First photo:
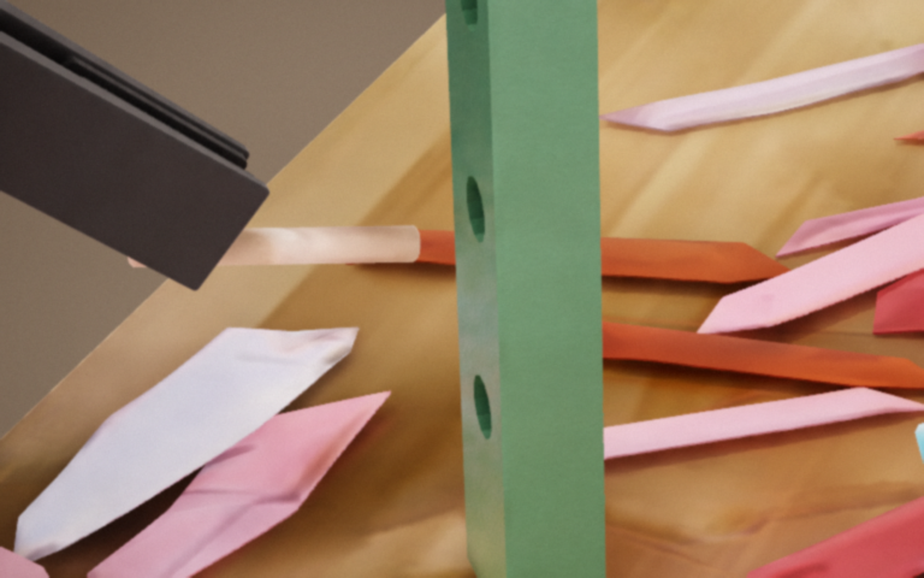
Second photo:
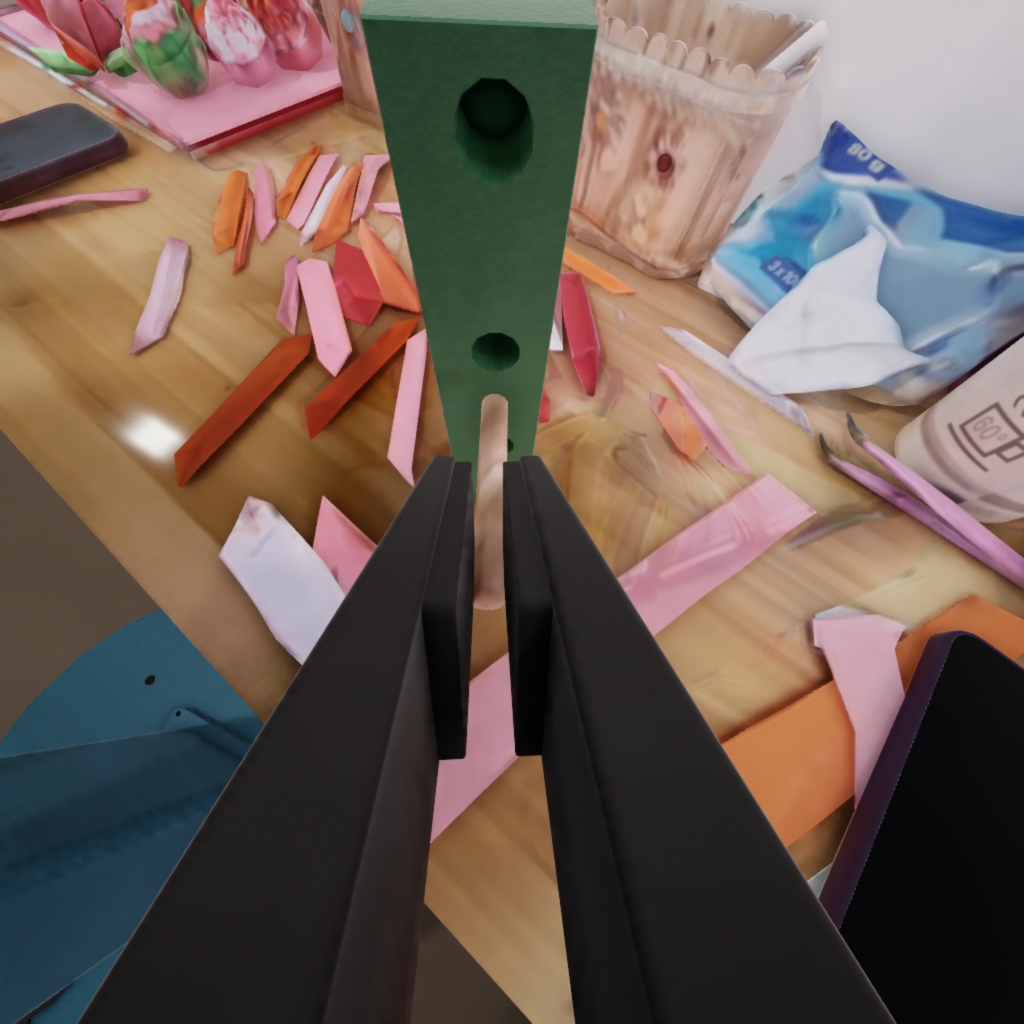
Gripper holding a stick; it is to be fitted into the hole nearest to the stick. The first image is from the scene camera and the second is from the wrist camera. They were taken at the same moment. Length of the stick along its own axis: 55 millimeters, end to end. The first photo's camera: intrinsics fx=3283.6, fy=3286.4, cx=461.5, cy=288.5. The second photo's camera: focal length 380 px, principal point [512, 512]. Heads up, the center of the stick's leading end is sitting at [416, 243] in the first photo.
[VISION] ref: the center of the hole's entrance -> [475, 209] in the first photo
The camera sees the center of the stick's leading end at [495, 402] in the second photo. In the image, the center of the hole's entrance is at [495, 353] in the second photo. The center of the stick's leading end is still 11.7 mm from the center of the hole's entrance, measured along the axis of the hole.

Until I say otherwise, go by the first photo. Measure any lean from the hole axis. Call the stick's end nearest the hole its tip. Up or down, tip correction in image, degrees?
Up 8°
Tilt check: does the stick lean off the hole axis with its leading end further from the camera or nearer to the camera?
further
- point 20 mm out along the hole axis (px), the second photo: [495, 414]
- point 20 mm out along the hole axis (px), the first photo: [373, 225]
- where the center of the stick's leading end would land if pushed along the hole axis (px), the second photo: [495, 368]
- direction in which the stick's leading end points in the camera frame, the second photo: [0.00, -0.85, 0.53]
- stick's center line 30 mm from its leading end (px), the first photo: [261, 246]
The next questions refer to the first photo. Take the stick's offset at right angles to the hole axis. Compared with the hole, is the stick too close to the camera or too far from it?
Too far
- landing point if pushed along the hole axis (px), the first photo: [476, 234]
